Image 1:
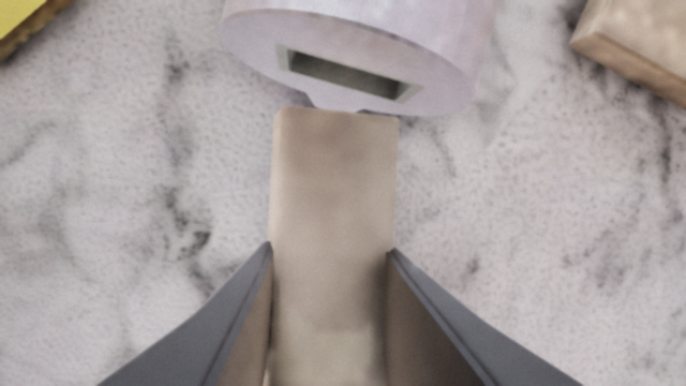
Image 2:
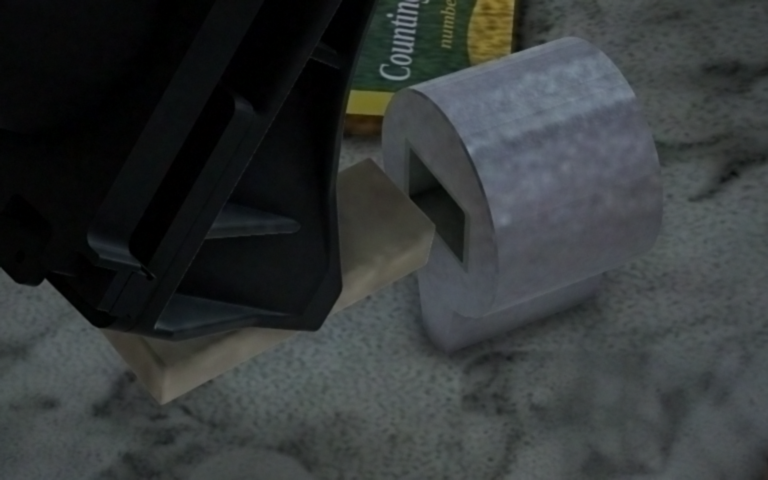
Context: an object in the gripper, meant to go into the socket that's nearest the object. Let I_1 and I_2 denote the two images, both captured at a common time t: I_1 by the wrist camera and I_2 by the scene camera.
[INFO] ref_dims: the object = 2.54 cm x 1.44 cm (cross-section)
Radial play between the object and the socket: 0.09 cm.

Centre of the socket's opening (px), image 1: (346, 77)
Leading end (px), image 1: (334, 116)
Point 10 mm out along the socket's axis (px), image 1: (335, 120)
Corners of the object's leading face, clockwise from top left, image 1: (282, 103), (400, 116), (375, 126), (273, 116)
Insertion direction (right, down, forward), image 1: [0.25, -0.97, 0.00]
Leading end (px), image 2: (399, 209)
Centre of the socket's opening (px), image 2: (436, 205)
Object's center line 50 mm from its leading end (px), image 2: (225, 298)
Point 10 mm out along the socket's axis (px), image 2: (398, 217)
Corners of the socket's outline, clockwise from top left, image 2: (409, 146), (465, 213), (462, 264), (408, 197)
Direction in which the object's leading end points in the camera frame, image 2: [0.78, -0.40, 0.48]
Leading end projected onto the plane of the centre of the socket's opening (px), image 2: (435, 197)
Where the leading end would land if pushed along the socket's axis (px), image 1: (345, 74)

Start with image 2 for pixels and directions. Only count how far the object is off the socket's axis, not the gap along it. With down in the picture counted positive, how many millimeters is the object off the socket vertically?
-1.7 mm

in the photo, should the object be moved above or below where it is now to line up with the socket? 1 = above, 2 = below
2

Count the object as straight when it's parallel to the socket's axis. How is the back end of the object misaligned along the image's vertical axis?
Tilted down

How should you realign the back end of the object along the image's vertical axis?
Tilt it up

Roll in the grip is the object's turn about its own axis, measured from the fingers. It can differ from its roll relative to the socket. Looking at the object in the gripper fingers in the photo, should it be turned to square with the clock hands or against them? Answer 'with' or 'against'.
against

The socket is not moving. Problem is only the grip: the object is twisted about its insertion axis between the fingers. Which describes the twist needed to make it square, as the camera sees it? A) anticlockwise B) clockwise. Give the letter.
A

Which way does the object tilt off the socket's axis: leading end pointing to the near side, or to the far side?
Far side

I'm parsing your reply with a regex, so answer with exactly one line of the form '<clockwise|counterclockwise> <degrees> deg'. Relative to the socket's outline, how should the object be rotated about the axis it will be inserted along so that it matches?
counterclockwise 11 deg

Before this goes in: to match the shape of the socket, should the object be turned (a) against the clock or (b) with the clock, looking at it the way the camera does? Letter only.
a

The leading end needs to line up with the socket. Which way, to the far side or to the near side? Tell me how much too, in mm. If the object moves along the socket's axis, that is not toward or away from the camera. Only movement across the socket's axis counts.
Far side, 1.1 mm

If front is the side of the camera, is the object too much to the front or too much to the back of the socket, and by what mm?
Too much to the front, 1.1 mm.

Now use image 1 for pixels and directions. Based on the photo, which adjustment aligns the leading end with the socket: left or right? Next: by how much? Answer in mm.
Right, 0.4 mm
